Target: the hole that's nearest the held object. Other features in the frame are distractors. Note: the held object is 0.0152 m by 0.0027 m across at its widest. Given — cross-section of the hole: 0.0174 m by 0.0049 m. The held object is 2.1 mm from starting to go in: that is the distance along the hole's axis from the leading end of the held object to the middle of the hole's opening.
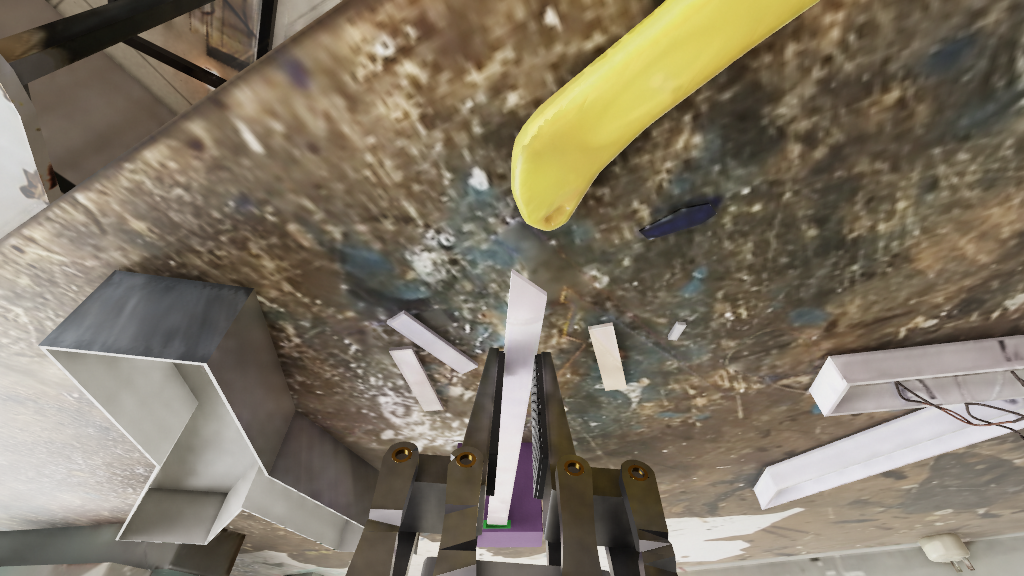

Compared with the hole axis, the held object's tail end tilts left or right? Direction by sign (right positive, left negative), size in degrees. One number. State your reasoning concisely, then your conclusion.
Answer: Leading end at (496,522)
50 mm back along its center line: (500,495)
If it were straight, that would be at (493,499)
The difference has a component of 7.5 px right
At about 1.43 px/mm, that's 7.5 / 1.43 = 5.2 mm
Its tail end leans asin(5.2 / 50) = 6° that way, so its leading end points left
Answer: 6
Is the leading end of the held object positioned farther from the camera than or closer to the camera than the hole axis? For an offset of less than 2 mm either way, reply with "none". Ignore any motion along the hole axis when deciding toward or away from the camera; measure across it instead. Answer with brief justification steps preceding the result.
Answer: Leading end at (496,522), hole at (496,524)
Gap along the axis ≈ 2.1 mm
Pushed straight in, it lands at (497,523)
Its miss has a component of 0.7 px farther from the camera
Scale that way ≈ 1.4 px/mm
Offset = 0.7 / 1.4 = 0.5 mm
Answer: none
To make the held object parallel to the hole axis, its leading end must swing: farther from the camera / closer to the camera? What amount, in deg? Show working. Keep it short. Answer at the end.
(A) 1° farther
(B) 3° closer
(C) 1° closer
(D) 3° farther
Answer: Leading end at (496,522)
50 mm back along its center line: (500,495)
If it were straight, that would be at (493,499)
The difference has a component of 3.5 px farther from the camera
At about 1.5 px/mm, that's 3.5 / 1.5 = 2.3 mm
Its tail end leans asin(2.3 / 50) = 3° that way, so its leading end points closer to the camera
Answer: D
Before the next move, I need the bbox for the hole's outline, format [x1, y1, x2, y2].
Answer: [485, 520, 508, 527]
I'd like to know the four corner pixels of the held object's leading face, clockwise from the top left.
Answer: (487,520), (506,521), (506,525), (487,524)
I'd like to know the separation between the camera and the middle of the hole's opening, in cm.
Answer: 37.5 cm
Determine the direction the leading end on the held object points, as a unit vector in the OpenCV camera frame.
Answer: [-0.08, 0.76, 0.65]
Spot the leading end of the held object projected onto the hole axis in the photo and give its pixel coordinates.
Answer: (496,523)
